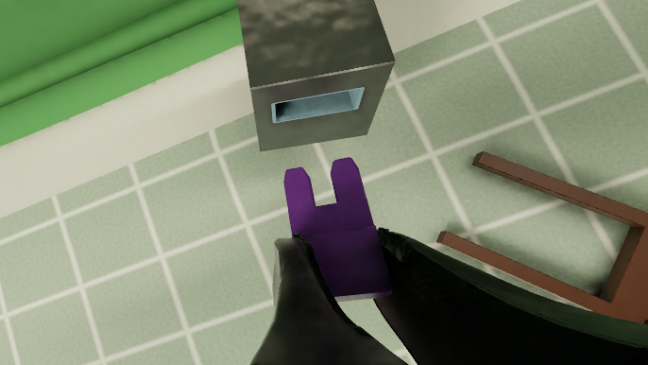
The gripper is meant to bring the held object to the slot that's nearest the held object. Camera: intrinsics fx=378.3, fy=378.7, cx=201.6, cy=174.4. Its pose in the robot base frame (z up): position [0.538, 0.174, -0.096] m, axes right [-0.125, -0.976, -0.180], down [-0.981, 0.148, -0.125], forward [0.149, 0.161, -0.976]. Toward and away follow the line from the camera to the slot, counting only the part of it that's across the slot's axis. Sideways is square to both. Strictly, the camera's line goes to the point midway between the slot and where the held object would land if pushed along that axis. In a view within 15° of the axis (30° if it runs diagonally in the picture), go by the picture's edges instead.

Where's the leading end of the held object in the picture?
[317, 164]
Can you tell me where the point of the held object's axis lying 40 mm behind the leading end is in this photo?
[341, 275]
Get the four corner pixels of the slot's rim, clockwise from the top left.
[275, 103], [360, 88], [354, 108], [276, 122]
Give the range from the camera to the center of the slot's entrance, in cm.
13.4 cm
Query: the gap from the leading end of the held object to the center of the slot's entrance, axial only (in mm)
13 mm
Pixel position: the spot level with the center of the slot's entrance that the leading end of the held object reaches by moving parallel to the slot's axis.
[310, 133]
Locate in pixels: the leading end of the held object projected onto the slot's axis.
[323, 140]
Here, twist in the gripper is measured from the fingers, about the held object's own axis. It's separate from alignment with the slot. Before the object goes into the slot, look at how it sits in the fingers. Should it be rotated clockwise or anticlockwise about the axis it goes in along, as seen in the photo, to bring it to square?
It should be rotated clockwise.
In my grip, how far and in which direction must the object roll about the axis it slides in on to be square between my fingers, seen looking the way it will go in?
21° clockwise
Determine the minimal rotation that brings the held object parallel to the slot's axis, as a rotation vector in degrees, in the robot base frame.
[0, -4, 1]
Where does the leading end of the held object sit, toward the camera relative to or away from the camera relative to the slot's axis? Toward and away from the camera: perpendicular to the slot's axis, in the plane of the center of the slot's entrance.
away
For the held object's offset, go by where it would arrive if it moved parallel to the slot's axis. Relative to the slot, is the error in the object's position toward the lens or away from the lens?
Away from the lens
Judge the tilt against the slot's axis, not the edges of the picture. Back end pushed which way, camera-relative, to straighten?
Away from the camera.
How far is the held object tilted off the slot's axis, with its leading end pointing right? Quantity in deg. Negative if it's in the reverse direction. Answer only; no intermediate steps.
0
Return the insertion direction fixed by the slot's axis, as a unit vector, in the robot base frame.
[0.96, 0.00, -0.27]
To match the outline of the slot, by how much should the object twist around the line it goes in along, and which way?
Clockwise, 8°.
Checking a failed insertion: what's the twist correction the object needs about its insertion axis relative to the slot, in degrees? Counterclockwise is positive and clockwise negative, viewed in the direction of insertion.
-8°
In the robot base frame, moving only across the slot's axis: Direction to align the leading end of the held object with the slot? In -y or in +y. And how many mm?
-y, 1 mm
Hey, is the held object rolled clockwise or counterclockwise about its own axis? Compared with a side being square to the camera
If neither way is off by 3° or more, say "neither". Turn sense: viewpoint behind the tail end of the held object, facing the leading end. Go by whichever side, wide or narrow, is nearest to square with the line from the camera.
neither
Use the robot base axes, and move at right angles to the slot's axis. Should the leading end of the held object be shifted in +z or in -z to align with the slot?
+z
